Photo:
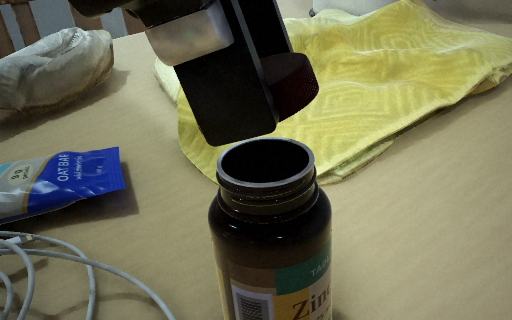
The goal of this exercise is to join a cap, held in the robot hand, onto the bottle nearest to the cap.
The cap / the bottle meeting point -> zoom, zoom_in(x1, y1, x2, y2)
zoom_in(150, 60, 360, 270)
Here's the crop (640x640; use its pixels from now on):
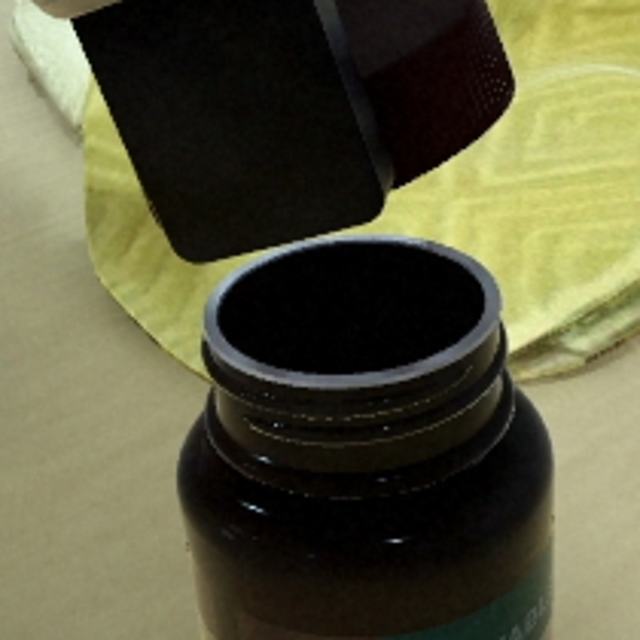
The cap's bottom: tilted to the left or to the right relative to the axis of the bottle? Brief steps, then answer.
Bottom at (331, 145)
10 mm back along its center line: (298, 60)
If it were straight, that would be at (324, 56)
The difference has a component of 25.9 px to the left
At about 9.58 px/mm, that's 25.9 / 9.58 = 2.7 mm
Its upper end leans asin(2.7 / 10) = 16° that way, so its bottom points to the right
Answer: right
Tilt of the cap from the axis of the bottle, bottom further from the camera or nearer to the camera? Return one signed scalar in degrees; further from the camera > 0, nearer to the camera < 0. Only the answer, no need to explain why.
-5
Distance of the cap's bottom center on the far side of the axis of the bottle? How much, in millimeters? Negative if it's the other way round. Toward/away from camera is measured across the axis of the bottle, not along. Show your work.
Bottom at (331, 145), bottle at (350, 301)
Gap along the axis ≈ 21.5 mm
Pushed straight on, it lands at (346, 317)
Its miss has a component of 15.5 px nearer to the camera
Scale that way ≈ 4.29 px/mm
Offset = 15.5 / 4.29 = 3.6 mm
Answer: -3.6
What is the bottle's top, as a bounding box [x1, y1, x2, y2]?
[200, 233, 502, 384]
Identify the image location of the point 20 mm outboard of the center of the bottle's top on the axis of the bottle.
(337, 144)
